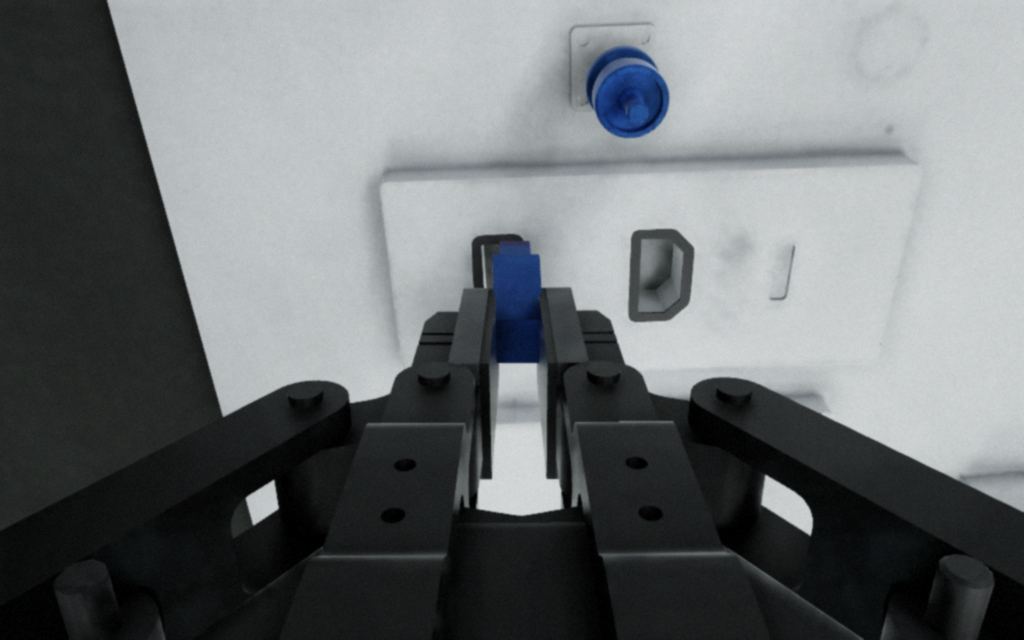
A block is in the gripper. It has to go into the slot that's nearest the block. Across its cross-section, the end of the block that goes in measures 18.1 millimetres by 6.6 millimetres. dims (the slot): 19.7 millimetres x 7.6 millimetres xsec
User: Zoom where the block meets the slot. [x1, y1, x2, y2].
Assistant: [430, 160, 630, 360]
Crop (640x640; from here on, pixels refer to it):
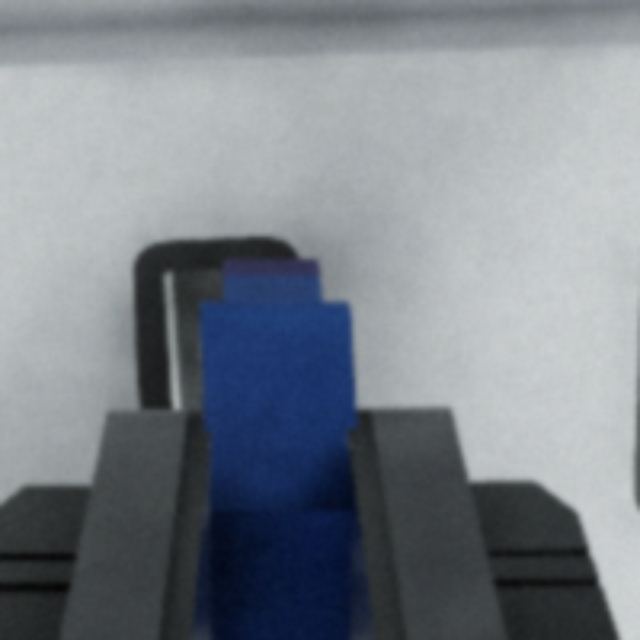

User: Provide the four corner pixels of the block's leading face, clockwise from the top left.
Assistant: [222, 258], [318, 257], [316, 488], [224, 490]

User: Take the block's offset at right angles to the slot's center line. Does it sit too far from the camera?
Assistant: No.

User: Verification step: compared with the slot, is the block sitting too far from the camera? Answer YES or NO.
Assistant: NO

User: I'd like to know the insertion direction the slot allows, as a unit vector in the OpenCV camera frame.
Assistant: [-0.01, -0.50, 0.87]

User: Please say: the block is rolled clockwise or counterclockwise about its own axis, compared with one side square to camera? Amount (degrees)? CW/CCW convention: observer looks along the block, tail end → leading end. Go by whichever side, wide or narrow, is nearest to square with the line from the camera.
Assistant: clockwise, 3°

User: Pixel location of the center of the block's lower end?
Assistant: [270, 376]

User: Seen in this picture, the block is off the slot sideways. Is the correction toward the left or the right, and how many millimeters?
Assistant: Toward the left, 3.4 mm

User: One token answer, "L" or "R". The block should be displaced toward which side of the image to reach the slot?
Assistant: L

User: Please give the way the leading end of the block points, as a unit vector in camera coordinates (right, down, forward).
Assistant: [-0.02, -0.50, 0.87]

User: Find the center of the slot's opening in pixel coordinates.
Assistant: [223, 393]

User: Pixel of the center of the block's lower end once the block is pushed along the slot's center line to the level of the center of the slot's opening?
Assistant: [269, 342]

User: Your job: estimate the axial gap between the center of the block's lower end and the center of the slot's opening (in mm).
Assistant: 5.5 mm

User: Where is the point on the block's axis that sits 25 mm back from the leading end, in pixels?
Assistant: [281, 563]
